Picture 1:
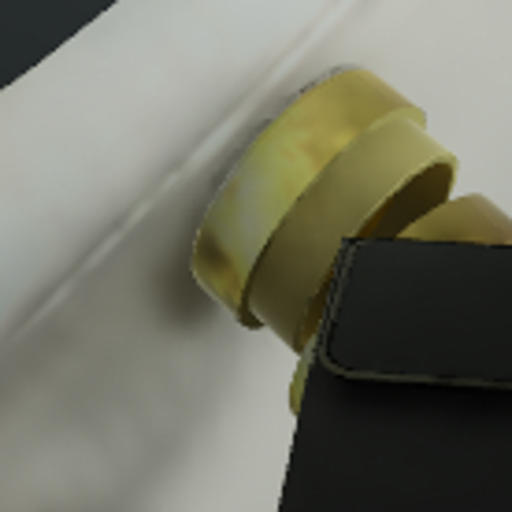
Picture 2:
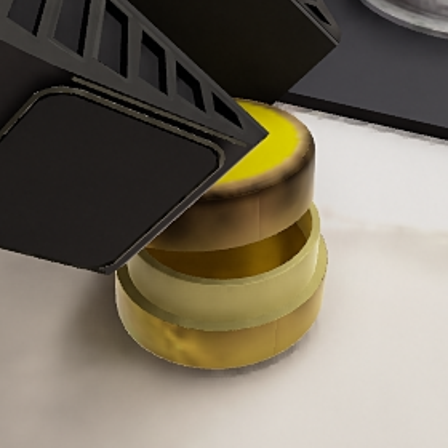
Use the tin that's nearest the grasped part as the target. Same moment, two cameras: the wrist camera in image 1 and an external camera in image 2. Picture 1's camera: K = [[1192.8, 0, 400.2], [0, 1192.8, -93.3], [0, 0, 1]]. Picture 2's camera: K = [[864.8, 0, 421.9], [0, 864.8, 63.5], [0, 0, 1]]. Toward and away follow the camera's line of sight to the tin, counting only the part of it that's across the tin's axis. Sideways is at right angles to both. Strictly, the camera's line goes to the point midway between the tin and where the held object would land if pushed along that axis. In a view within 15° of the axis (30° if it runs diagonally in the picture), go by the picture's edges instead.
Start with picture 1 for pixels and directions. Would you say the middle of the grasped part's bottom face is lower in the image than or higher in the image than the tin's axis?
lower

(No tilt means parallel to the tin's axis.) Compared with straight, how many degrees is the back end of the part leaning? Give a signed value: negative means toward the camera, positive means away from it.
-7°

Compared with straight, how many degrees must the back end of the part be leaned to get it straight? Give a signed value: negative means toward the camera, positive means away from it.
+7°

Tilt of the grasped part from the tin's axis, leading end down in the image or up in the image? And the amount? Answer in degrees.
up, 3 degrees

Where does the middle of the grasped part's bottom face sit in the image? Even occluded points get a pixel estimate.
[398, 308]

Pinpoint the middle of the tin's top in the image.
[380, 254]

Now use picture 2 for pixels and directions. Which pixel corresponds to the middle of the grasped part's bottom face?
[205, 189]

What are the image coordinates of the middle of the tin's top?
[226, 218]

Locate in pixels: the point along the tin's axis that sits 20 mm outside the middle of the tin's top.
[232, 98]

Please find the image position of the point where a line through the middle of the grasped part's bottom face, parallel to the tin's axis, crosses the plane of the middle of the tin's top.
[204, 218]

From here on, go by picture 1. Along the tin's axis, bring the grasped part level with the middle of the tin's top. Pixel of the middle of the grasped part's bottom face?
[363, 277]

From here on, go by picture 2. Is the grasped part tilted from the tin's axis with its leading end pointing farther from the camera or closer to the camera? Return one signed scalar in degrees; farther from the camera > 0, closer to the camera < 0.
-7

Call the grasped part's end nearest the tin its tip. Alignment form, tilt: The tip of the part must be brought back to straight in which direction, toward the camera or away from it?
The tip must be brought back 7° away from the camera.
